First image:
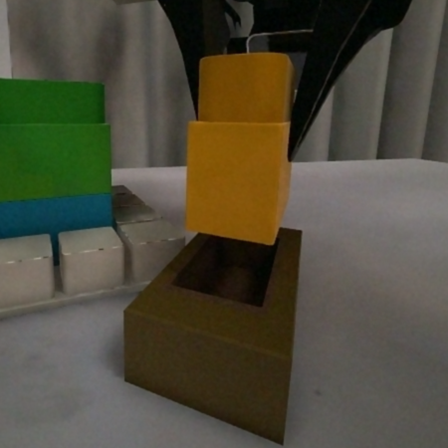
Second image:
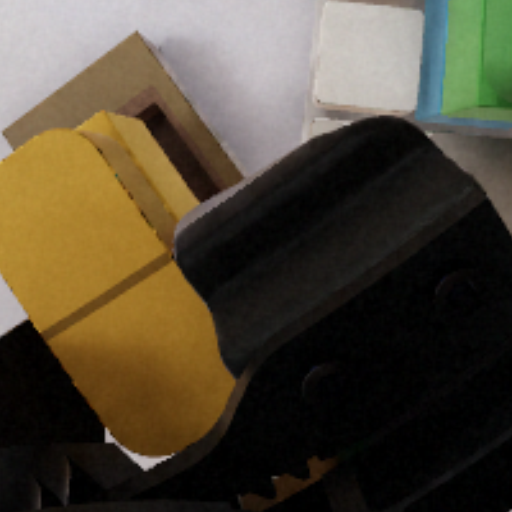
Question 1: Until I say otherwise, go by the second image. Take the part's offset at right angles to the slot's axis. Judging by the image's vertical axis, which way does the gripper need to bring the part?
Up
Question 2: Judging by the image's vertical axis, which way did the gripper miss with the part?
Down
